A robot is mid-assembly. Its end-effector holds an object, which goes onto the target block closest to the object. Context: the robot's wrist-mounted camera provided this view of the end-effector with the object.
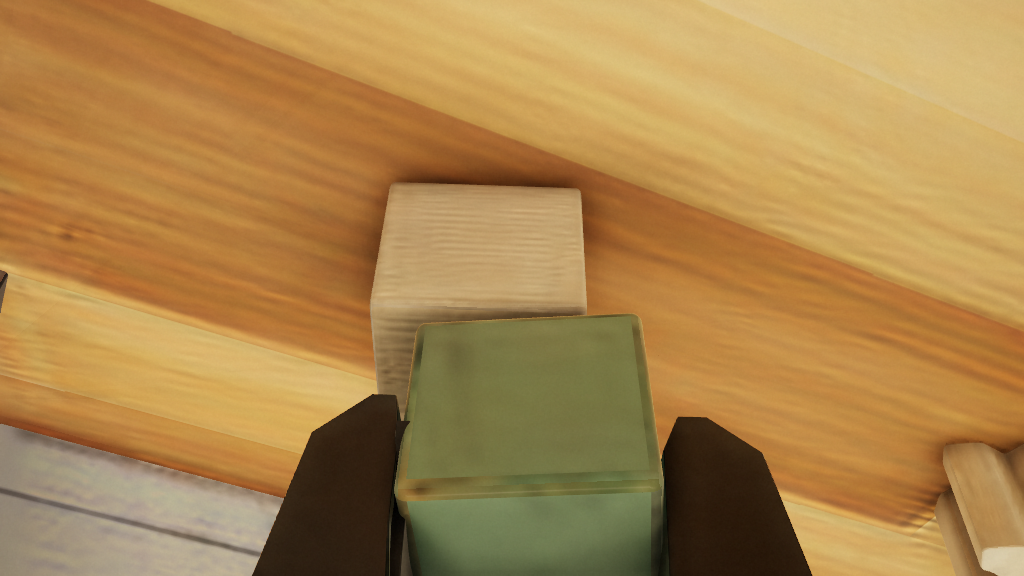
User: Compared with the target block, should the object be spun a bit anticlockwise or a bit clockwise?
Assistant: clockwise
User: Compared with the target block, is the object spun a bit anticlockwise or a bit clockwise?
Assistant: anticlockwise
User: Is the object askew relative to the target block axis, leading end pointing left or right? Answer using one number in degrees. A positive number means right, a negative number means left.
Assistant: 0
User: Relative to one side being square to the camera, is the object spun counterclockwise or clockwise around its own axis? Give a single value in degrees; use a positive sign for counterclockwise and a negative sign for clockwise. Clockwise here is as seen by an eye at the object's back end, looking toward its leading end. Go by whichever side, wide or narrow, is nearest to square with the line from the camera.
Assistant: 4
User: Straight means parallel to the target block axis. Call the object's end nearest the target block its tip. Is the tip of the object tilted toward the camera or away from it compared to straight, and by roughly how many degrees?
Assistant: Away from the camera, 6°
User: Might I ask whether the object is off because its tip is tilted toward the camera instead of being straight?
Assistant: No
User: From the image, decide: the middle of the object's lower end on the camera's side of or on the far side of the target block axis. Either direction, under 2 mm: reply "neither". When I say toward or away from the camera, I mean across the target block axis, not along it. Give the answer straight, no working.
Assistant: Camera's side
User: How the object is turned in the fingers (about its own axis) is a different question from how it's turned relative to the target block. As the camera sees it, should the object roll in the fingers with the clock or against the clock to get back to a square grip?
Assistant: with the clock
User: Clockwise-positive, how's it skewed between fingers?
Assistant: -6°
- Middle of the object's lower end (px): (535, 398)
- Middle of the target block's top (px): (477, 380)
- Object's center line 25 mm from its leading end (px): (534, 546)
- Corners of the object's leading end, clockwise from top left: (415, 318), (641, 307), (641, 469), (443, 477)
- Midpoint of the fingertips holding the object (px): (535, 454)
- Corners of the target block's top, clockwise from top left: (367, 305), (589, 312), (573, 446), (380, 440)
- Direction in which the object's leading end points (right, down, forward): [0.02, -0.61, 0.80]
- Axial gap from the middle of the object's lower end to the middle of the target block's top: 9 mm
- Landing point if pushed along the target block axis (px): (535, 352)
